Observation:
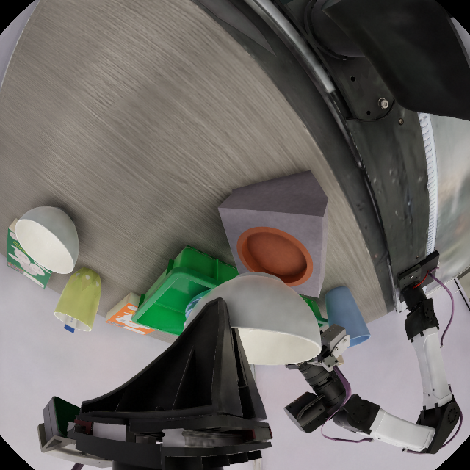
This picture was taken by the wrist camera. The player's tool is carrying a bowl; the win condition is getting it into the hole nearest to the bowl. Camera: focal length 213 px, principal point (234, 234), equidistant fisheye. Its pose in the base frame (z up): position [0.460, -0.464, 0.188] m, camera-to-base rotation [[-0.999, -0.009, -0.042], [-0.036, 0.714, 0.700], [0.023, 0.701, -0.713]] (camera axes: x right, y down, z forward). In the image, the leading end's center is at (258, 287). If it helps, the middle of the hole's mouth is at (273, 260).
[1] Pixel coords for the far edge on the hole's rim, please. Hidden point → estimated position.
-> (263, 277)
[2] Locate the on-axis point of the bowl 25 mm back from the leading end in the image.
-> (255, 309)
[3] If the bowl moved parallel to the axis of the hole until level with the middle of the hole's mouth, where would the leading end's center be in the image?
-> (272, 260)
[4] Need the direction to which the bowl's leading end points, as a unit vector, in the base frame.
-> [-0.19, -0.02, -0.98]
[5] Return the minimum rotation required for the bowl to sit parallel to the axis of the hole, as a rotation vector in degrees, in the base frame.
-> [1, 18, -1]
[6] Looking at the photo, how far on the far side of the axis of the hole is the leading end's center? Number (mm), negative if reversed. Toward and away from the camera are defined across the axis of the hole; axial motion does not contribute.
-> 0
